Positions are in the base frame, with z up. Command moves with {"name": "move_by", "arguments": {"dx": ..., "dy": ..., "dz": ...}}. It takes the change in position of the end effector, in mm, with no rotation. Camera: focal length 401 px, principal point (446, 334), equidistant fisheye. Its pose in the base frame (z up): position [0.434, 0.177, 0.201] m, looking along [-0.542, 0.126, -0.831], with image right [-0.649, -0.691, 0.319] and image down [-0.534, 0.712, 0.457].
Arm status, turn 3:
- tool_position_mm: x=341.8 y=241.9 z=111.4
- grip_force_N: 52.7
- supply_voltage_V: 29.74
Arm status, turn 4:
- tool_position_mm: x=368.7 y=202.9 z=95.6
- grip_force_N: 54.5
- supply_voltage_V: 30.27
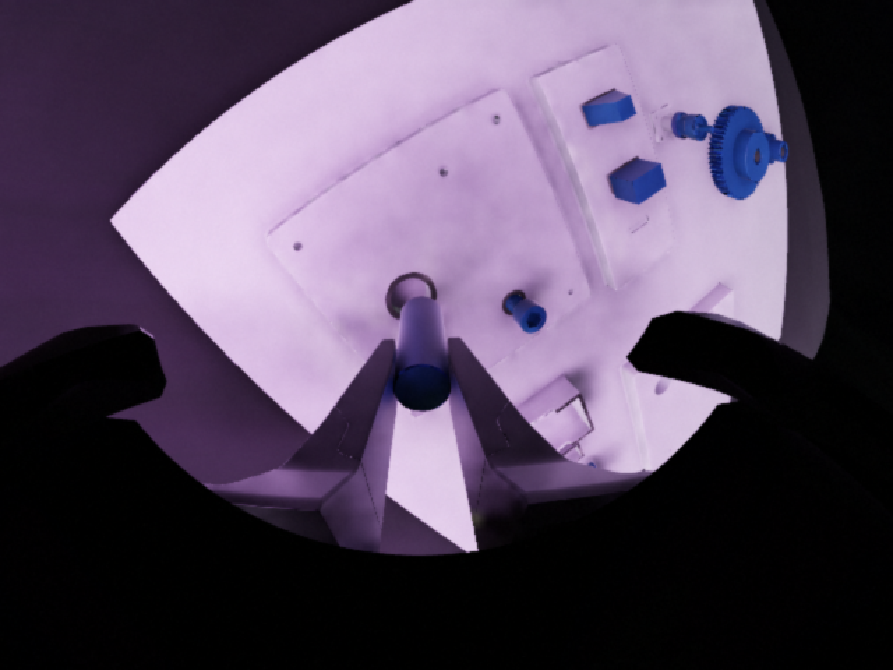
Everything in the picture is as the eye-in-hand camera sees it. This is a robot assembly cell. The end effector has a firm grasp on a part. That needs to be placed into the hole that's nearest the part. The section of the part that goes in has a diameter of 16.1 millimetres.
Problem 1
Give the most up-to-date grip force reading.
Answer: 54.5 N
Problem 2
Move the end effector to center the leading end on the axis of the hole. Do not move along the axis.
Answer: {"name": "move_by", "arguments": {"dx": 1.5, "dy": -0.7, "dz": 0.0}}
